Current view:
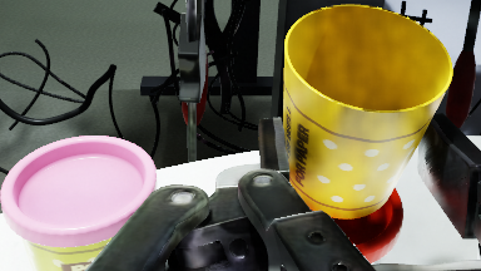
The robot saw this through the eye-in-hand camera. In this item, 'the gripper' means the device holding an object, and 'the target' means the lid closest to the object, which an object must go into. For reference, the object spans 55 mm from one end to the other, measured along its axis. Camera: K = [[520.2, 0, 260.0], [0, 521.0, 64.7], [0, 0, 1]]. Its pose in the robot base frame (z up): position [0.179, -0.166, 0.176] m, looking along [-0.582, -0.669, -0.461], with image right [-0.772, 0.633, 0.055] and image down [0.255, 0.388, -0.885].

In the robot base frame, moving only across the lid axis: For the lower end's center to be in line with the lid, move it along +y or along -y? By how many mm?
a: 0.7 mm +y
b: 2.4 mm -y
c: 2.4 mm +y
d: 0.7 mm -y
c
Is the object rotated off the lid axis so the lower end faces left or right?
Left
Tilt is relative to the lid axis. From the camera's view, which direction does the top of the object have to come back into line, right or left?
Left
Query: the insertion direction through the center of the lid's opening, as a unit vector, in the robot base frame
[0.00, 0.00, -1.00]
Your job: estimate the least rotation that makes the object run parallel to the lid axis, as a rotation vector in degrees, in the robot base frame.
[11, -9, 0]
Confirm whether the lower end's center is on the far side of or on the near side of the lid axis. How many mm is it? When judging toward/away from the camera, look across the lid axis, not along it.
Far side, 6.6 mm
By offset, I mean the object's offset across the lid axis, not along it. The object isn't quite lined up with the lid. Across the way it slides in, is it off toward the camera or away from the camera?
away
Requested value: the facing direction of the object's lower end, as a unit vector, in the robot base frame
[-0.15, -0.19, -0.97]
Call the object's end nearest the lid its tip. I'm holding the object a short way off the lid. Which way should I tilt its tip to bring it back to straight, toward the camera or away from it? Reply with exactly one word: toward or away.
toward
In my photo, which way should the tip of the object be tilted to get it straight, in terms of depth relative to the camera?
Toward the camera
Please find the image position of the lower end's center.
[337, 174]
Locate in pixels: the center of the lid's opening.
[328, 195]
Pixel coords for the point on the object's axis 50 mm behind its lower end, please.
[364, 66]
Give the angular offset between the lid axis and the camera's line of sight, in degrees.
49.4°
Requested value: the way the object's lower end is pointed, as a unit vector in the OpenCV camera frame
[-0.06, 0.75, 0.66]
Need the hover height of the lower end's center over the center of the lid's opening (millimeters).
4.5 mm
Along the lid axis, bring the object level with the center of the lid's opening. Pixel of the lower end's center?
[336, 184]
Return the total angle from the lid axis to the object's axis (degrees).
13.7°
